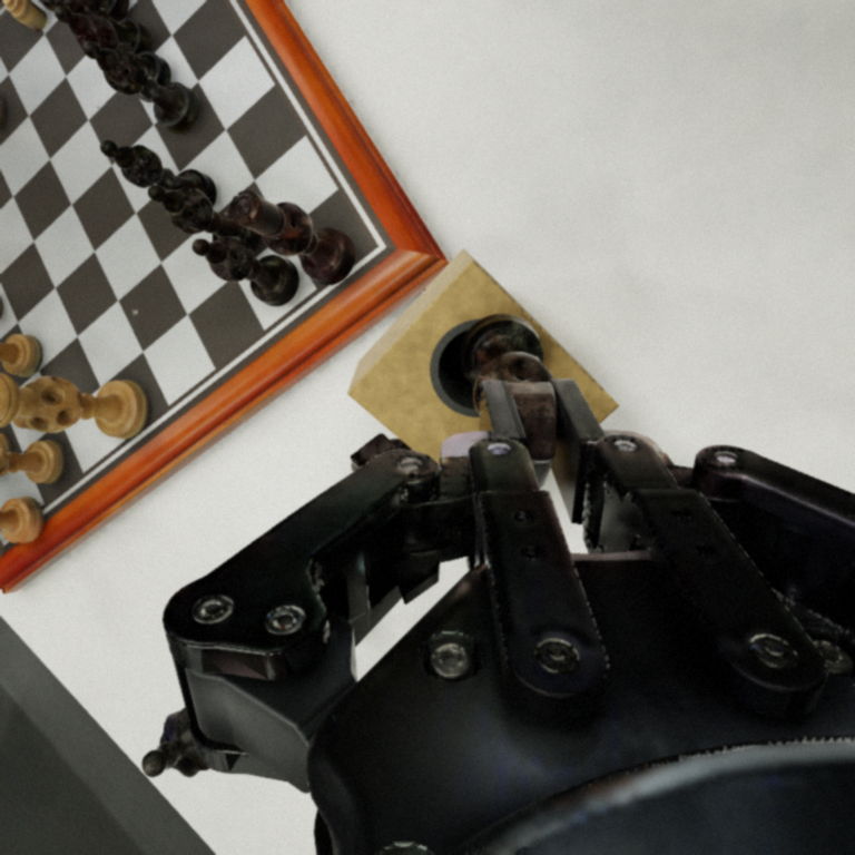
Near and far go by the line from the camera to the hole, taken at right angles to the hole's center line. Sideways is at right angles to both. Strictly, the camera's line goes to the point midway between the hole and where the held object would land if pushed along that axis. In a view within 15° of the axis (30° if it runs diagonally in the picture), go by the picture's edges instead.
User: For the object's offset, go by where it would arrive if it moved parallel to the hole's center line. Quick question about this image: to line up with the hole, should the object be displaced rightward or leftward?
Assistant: It should be displaced leftward.
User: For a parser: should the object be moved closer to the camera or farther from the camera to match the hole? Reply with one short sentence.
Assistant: It should be moved farther from the camera.
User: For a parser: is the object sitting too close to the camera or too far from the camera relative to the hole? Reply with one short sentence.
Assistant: It is too close to the camera.
